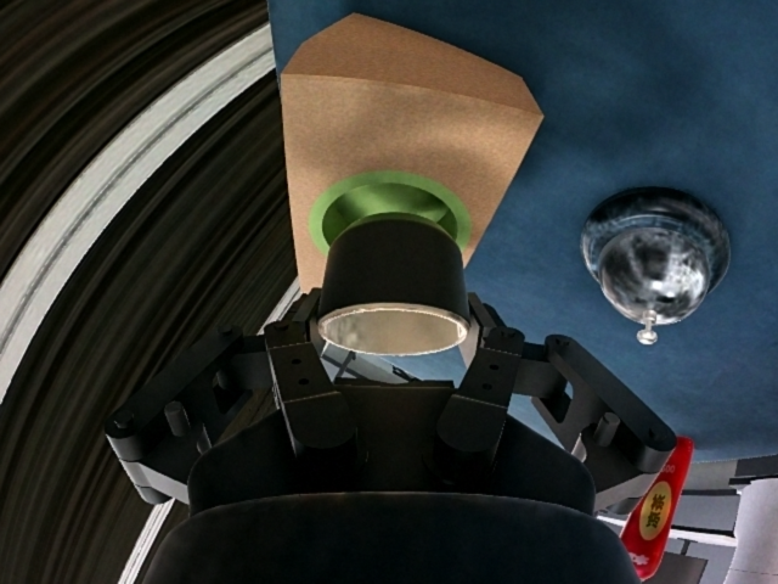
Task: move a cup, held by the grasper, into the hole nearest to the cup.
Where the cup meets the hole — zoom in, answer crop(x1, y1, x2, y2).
crop(290, 180, 530, 420)
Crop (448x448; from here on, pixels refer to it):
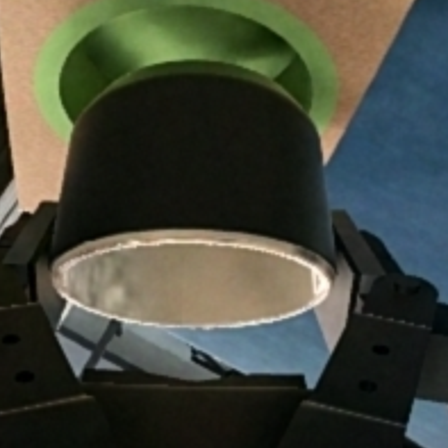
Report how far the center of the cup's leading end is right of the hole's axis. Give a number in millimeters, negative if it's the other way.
2.7
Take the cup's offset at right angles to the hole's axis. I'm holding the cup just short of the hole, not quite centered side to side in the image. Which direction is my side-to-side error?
Rightward.
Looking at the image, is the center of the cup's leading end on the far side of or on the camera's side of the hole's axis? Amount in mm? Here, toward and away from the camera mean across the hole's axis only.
0.6 mm to the camera's side
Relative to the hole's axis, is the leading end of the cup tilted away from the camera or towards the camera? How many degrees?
6° towards
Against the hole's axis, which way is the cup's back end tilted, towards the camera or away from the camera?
away
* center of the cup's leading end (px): (196, 120)
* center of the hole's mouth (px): (185, 100)
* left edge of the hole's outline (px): (59, 96)
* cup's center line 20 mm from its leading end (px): (194, 197)
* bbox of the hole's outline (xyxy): [58, 5, 312, 171]
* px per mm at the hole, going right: 4.2
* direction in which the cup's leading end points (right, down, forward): [0.03, -0.90, 0.43]
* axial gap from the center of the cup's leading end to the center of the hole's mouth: 6.6 mm
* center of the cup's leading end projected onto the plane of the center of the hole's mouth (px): (196, 99)
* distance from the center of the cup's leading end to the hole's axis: 2.8 mm
